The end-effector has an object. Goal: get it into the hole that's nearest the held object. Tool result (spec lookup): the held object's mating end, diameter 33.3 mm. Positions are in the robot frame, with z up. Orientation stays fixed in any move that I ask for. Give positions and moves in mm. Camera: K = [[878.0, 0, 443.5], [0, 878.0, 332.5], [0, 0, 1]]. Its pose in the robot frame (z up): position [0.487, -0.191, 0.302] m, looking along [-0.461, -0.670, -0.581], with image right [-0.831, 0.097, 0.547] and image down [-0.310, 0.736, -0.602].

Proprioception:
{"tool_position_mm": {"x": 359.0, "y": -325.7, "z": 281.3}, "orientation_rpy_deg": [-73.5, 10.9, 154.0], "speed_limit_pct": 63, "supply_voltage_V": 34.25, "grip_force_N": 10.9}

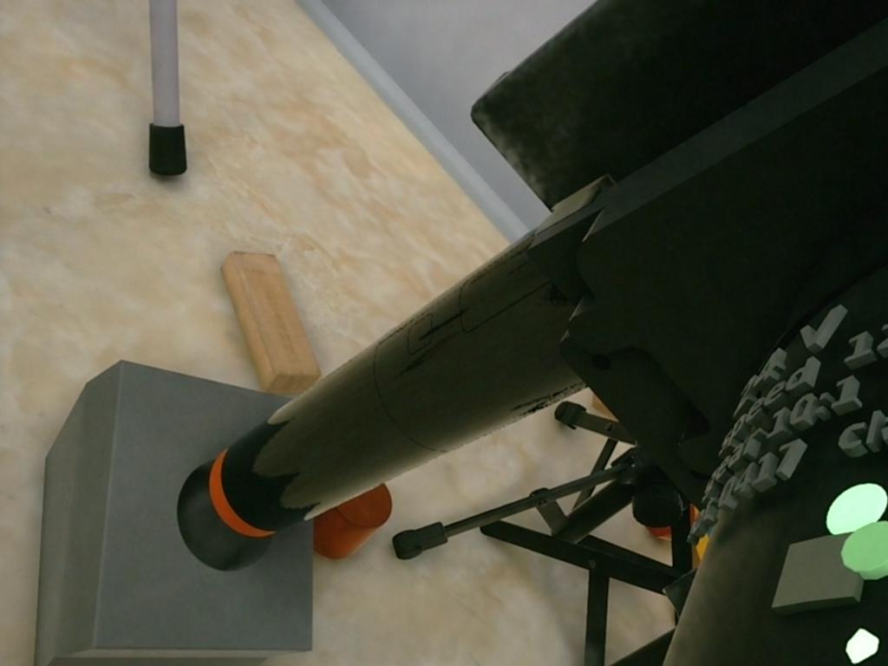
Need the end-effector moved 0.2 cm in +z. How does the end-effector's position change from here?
{"x": 0.0, "y": 0.0, "z": 2.0}
